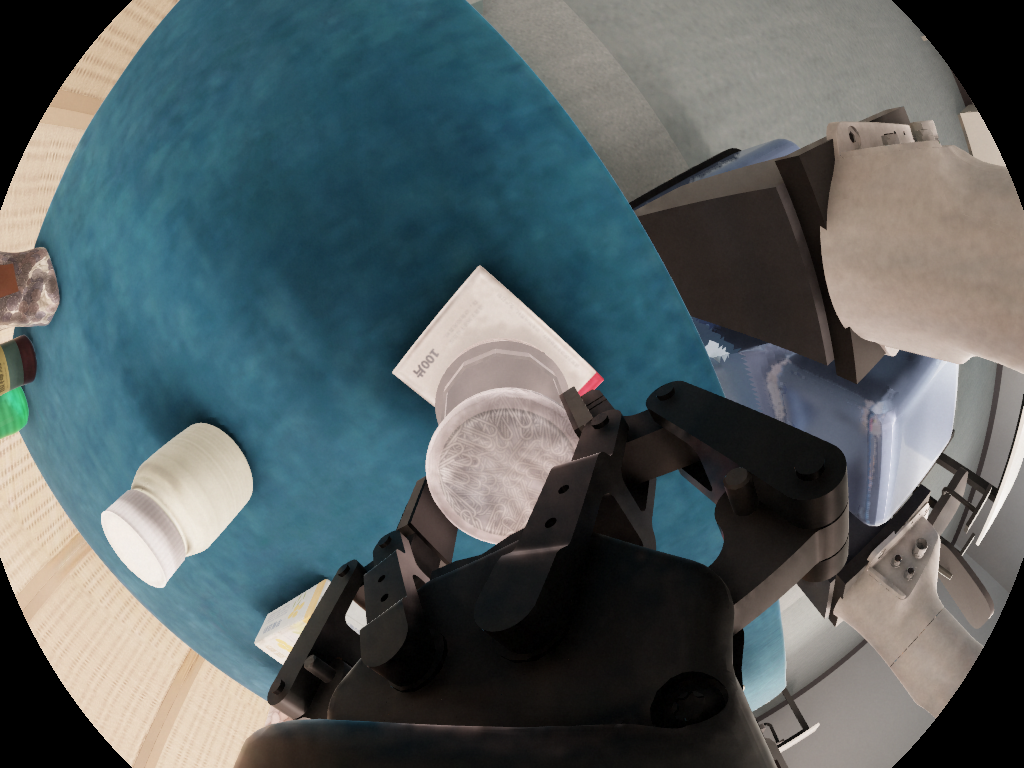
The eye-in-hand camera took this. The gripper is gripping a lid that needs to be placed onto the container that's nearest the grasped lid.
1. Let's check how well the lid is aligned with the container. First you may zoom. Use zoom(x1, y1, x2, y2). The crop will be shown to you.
zoom(300, 260, 610, 570)
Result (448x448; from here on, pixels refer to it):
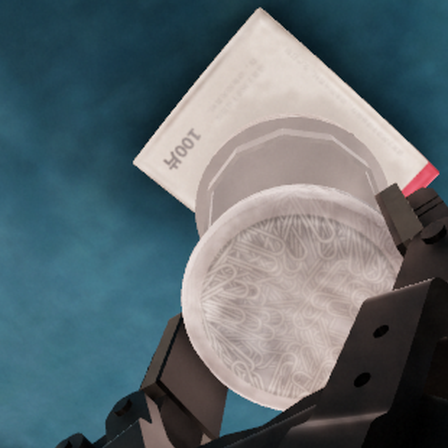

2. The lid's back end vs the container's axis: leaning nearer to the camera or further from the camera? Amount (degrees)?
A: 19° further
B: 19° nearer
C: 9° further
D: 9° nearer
D

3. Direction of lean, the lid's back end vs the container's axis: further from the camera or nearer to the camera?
nearer

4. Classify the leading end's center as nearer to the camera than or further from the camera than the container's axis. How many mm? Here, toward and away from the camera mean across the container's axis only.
further, 11.1 mm

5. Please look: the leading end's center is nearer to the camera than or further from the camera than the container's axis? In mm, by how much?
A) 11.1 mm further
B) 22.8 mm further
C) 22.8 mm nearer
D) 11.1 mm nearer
A

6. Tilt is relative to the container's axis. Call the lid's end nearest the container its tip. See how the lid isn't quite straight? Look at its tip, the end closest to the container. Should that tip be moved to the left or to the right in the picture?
Left

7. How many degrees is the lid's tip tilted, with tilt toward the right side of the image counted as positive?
6°
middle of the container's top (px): (295, 224)
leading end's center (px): (303, 298)
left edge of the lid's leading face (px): (191, 306)
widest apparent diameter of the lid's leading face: 230 px
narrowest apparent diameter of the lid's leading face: 210 px
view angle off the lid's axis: 23°
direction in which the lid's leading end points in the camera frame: [0.05, -0.18, 0.98]
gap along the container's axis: 24.6 mm
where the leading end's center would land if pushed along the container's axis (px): (298, 257)
